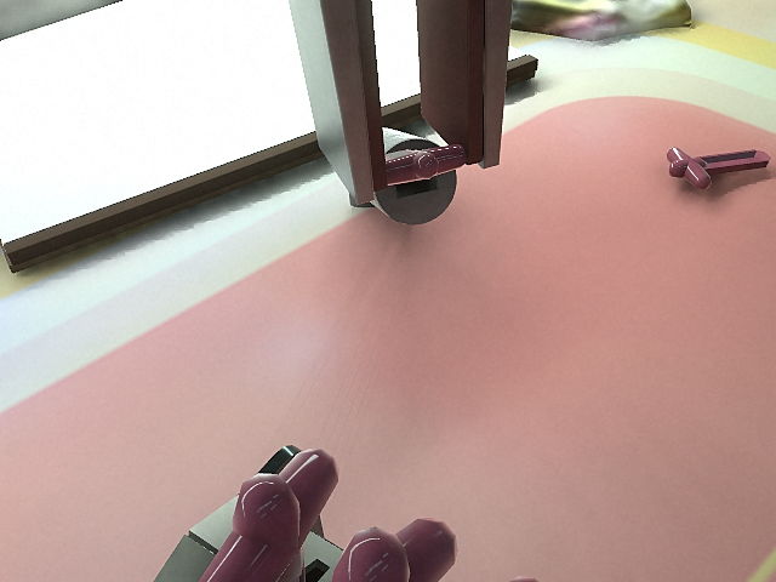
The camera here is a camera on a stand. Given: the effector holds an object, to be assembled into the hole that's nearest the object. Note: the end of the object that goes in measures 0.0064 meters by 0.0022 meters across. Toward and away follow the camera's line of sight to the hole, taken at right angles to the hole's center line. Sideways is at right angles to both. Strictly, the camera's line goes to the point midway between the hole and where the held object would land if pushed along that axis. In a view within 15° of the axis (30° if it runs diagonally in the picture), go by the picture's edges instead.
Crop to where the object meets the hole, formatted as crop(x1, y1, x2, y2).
crop(290, 80, 450, 240)
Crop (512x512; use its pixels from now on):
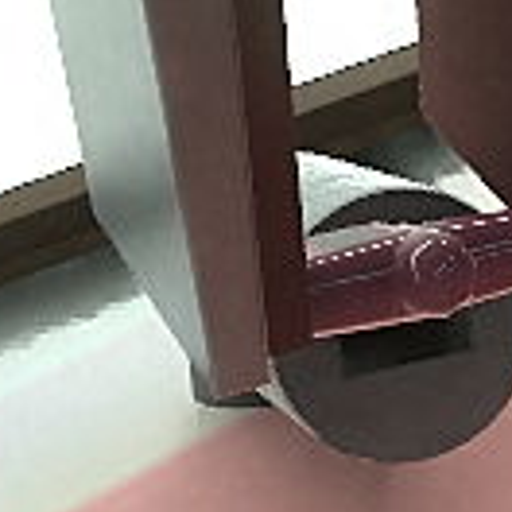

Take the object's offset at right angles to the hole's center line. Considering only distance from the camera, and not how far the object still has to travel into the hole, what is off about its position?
It is too close to the camera

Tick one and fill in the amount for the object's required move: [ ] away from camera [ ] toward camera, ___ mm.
Away from camera, 8.3 mm

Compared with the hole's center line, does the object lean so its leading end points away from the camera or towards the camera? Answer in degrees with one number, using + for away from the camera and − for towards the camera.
+1

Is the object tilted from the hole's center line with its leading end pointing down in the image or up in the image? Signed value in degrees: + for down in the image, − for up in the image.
+2

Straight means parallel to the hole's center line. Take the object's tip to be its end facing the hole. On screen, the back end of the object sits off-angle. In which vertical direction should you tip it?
Down

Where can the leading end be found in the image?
[329, 247]

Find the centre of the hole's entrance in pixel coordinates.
[403, 327]

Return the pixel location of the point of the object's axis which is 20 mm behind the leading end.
[400, 265]

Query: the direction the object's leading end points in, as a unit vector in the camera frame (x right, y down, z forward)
[-0.22, -0.22, 0.95]

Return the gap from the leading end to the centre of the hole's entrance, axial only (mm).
3.2

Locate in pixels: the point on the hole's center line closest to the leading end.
[414, 333]

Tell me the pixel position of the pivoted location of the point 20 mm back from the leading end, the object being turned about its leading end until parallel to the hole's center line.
[400, 278]
